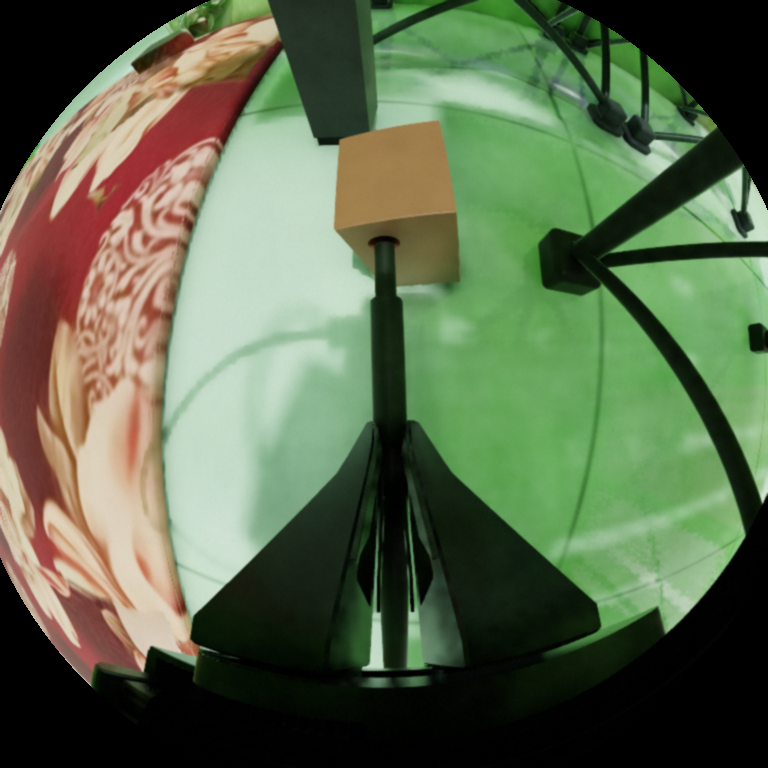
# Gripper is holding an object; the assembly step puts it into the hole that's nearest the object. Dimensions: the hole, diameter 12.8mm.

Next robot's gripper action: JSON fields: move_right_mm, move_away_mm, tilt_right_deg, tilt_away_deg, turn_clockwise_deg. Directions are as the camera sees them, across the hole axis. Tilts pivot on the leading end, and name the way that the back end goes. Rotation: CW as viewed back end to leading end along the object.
{"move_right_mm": -0.1, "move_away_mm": 5.5, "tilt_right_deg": 0, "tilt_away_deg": 2, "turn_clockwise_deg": 0}
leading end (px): (384, 245)
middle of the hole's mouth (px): (384, 243)
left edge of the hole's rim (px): (367, 244)
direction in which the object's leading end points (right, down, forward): [-0.03, -1.00, 0.04]
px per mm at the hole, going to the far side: 1.1
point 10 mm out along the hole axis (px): (384, 265)
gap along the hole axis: 4 mm
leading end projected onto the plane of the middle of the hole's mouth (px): (384, 237)
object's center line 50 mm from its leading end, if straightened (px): (387, 376)
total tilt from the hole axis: 1.8 deg
